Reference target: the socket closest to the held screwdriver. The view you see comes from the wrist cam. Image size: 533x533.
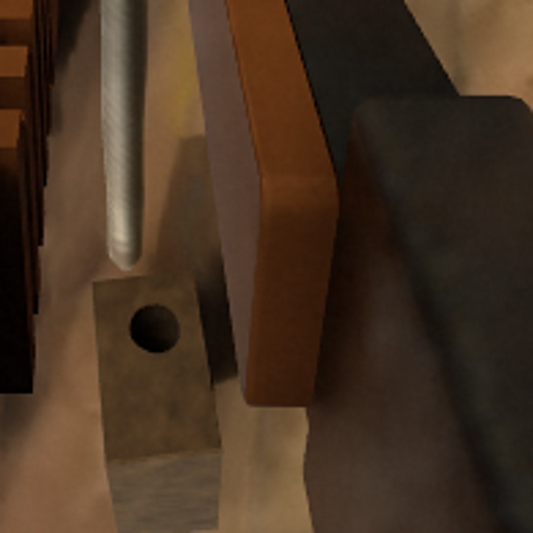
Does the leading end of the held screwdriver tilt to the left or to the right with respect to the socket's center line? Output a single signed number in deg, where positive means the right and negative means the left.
-3

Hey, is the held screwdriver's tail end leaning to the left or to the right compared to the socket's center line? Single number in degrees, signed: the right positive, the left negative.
3

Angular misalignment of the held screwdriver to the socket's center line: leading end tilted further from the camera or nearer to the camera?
Further

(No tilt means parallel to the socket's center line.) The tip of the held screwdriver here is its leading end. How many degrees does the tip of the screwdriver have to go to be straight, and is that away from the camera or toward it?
3°, toward the camera

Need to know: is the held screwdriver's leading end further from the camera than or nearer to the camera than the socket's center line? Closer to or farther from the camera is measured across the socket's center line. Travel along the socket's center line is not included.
Further

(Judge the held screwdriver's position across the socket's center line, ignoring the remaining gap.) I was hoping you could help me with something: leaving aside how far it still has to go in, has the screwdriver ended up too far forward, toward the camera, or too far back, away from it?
back

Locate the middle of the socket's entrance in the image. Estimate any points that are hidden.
(154, 329)

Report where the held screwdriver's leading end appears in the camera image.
(125, 264)

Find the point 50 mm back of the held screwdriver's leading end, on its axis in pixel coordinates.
(129, 73)

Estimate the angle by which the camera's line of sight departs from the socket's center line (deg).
20°

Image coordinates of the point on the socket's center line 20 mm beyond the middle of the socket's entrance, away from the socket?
(150, 265)

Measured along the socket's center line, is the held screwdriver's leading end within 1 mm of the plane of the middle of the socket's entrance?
No

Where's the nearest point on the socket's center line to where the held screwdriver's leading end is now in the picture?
(153, 308)

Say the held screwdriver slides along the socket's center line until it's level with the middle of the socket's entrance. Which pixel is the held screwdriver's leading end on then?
(127, 286)

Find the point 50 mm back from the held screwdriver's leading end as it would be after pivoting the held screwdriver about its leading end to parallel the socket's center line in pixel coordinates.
(104, 54)
